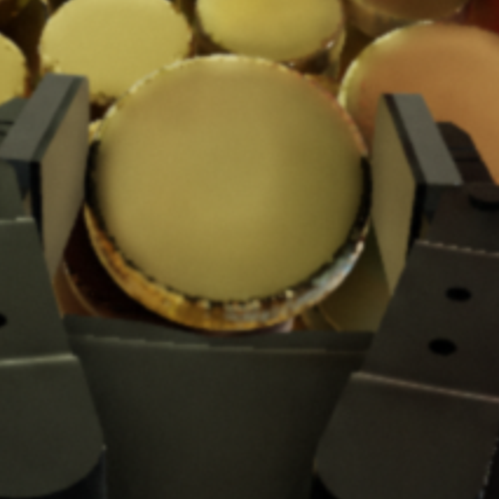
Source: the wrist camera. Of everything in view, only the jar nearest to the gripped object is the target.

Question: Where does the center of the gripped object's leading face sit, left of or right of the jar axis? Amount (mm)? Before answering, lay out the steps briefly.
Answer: Leading end at (227, 197), jar at (172, 209)
Gap along the axis ≈ 4.6 mm
Pushed straight on, it lands at (227, 210)
Its miss has a component of 54.9 px right
Scale that way ≈ 5.47 px/mm
Offset = 54.9 / 5.47 = 10.0 mm
Answer: 10.0 mm right

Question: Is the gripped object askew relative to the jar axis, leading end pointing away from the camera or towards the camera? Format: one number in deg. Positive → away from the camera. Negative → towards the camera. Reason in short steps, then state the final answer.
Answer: Leading end at (227, 197)
10 mm back along its center line: (228, 173)
If it were straight, that would be at (229, 167)
The difference has a component of 6.1 px towards the camera
At about 4.83 px/mm, that's 6.1 / 4.83 = 1.3 mm
Its upper end leans asin(1.3 / 10) = 7° that way, so its leading end points away from the camera
Answer: 7

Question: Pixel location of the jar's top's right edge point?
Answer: (291, 208)

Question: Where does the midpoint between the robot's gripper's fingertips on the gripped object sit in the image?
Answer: (230, 147)

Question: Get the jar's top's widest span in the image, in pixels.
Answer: 236

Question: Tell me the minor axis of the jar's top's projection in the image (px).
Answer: 197

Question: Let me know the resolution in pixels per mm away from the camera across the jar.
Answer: 4.6
